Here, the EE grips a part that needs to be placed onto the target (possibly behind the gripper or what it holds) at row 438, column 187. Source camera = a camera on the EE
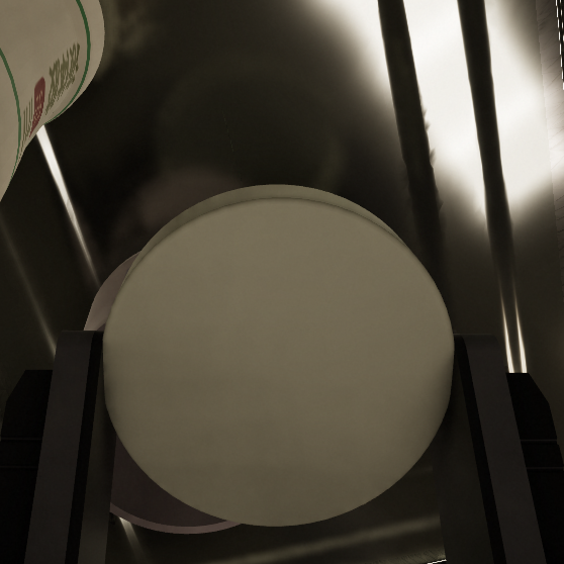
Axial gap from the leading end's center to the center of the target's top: 7 mm
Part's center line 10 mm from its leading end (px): (277, 370)
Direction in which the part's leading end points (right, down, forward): [-0.01, -0.28, 0.96]
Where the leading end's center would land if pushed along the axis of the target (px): (271, 324)
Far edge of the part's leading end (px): (274, 488)
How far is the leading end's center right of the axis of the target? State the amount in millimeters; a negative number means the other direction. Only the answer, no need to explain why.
15
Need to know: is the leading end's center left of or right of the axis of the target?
Right
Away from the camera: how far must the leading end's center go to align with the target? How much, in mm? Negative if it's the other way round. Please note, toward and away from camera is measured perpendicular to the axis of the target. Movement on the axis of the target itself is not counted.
23
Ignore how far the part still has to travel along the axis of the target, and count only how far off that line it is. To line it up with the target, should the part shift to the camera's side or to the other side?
the other side
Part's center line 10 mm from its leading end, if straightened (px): (278, 378)
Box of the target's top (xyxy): [62, 329, 310, 533]
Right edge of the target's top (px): (311, 435)
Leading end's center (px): (274, 345)
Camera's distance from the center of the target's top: 14.6 cm
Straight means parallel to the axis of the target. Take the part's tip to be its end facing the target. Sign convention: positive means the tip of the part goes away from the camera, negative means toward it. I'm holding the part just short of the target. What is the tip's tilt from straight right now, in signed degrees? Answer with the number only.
8
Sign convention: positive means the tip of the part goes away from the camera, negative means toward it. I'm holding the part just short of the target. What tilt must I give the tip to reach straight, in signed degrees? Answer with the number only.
-8
